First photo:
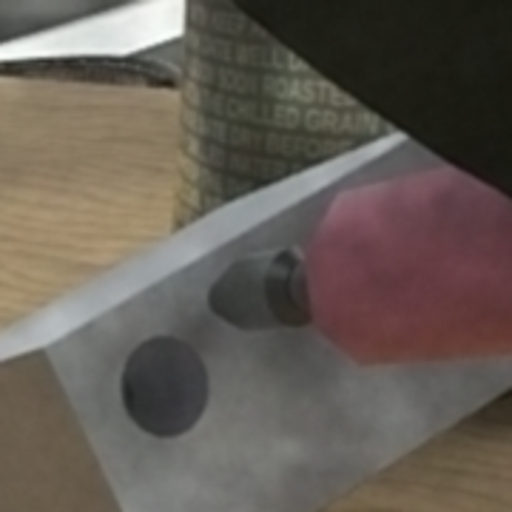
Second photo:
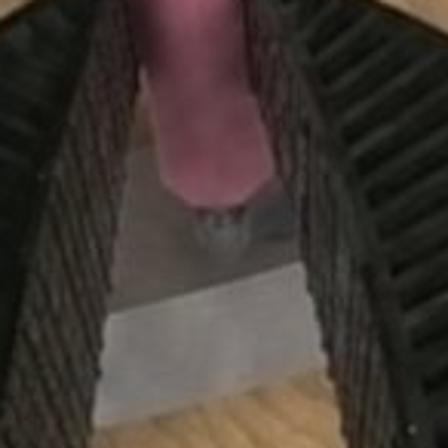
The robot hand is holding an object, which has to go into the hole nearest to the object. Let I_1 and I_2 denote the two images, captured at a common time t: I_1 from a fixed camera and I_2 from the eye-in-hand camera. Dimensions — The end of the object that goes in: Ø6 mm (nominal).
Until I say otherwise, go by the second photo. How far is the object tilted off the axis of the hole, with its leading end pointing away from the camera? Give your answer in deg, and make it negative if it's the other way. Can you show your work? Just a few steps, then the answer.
Leading end at (225, 253)
30 mm back along its center line: (209, 93)
If it were straight, that would be at (214, 113)
The difference has a component of 20.4 px further from the camera
At about 7.57 px/mm, that's 20.4 / 7.57 = 2.7 mm
Its back end leans asin(2.7 / 30) = 5° that way, so its leading end points nearer to the camera
Answer: -5
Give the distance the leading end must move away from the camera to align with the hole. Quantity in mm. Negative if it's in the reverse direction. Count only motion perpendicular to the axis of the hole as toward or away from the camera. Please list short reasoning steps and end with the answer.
The second photo: leading end at (225, 253), hole at (274, 215)
The first photo: leading end at (222, 298), hole at (165, 386)
Let g be the gap along the axis, d the offset away from the second photo's camera, and s the offset to the right in the second photo
s ≈ -6.1 mm
In the second photo it looks -4.7 mm out along the axis: 0.52 g + 0.85 d + 0.04 s = -4.7
In the first photo it looks -5.9 mm across the axis (down is positive): 1.0 d = -5.9
Solving: g = 1.1 mm, d = -5.9 mm
Answer: 5.9
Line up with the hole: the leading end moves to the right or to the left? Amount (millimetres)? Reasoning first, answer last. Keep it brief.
Leading end at (225, 253), hole at (274, 215)
Gap along the axis ≈ 1.1 mm
Pushed straight in, it lands at (226, 257)
Its miss has a component of 49.8 px to the left
Scale that way ≈ 8.12 px/mm
Offset = 49.8 / 8.12 = 6.1 mm
Answer: Right, 6.1 mm
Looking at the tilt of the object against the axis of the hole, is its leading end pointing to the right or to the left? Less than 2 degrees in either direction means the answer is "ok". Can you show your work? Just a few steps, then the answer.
Leading end at (225, 253)
30 mm back along its center line: (209, 93)
If it were straight, that would be at (214, 113)
The difference has a component of 4.5 px to the left
At about 9.79 px/mm, that's 4.5 / 9.79 = 0.5 mm
Its back end leans asin(0.5 / 30) = 1° that way, so its leading end points to the right
Answer: ok
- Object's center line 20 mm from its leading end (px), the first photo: (395, 271)
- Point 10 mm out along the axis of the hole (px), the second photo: (273, 173)
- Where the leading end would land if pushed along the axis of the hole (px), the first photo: (215, 300)
